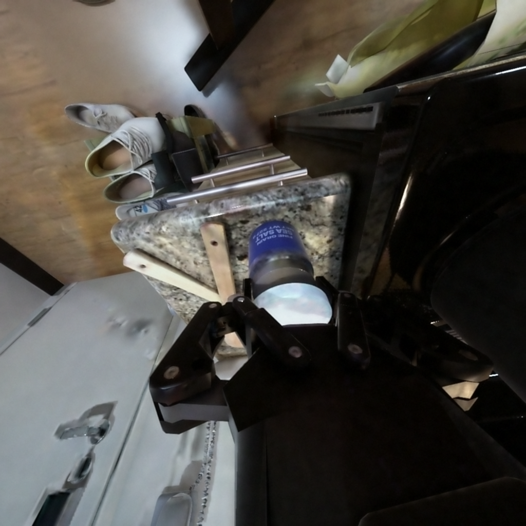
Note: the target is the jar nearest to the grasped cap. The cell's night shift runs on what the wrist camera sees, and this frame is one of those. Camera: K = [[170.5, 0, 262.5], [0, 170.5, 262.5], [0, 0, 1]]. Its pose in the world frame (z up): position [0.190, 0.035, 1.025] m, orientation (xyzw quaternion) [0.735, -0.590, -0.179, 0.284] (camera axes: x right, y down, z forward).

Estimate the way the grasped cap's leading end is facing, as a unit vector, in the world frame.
[0.02, 0.00, -1.00]

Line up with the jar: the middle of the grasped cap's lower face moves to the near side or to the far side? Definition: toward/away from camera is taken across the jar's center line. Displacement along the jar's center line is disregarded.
Near side

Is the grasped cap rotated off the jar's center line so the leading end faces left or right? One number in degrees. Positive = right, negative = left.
0

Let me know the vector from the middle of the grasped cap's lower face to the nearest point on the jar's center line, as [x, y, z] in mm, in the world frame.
[3.2, 2.1, 0.0]

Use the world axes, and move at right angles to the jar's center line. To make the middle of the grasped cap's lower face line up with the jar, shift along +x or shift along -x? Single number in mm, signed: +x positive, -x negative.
3.2

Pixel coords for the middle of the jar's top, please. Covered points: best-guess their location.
(284, 292)

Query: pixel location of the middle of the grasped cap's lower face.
(288, 309)

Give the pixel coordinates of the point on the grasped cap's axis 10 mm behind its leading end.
(290, 320)

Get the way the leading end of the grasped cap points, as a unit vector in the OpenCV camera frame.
[-0.07, -0.64, 0.76]

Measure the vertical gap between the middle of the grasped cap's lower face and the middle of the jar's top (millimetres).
16.2 mm

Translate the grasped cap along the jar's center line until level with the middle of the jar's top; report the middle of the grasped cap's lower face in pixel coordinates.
(285, 294)
